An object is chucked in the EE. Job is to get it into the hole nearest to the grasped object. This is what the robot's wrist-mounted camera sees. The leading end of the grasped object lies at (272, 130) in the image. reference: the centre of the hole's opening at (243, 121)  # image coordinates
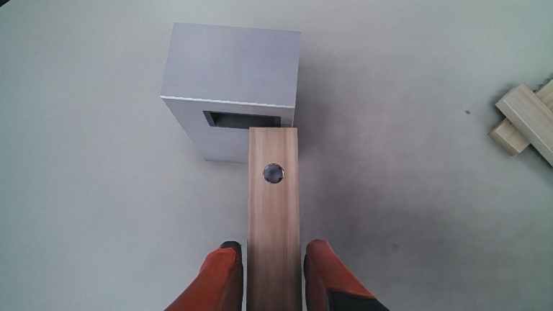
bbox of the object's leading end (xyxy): [249, 126, 297, 134]
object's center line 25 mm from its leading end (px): (273, 194)
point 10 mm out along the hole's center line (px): (240, 146)
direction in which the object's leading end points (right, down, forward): [-0.01, -0.95, 0.30]
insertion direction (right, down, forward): [0.08, -0.96, 0.28]
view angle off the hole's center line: 69°
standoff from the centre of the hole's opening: 2.9 mm
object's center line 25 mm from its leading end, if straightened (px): (267, 194)
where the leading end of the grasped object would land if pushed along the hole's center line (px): (273, 123)

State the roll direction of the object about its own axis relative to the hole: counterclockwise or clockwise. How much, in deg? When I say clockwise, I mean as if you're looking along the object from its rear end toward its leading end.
3° clockwise

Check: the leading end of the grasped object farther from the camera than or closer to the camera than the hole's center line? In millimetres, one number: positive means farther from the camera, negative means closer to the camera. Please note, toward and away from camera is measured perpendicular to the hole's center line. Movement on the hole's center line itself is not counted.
-1.5

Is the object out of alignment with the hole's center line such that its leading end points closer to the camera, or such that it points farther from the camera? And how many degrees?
1° farther

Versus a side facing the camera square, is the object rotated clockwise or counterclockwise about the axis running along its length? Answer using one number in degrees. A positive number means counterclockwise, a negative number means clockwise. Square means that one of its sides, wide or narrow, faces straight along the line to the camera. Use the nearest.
-3

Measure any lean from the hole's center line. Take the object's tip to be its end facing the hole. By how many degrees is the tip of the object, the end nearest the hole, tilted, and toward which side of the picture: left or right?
5° to the left

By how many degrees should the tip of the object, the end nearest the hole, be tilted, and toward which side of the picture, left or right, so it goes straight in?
5° to the right
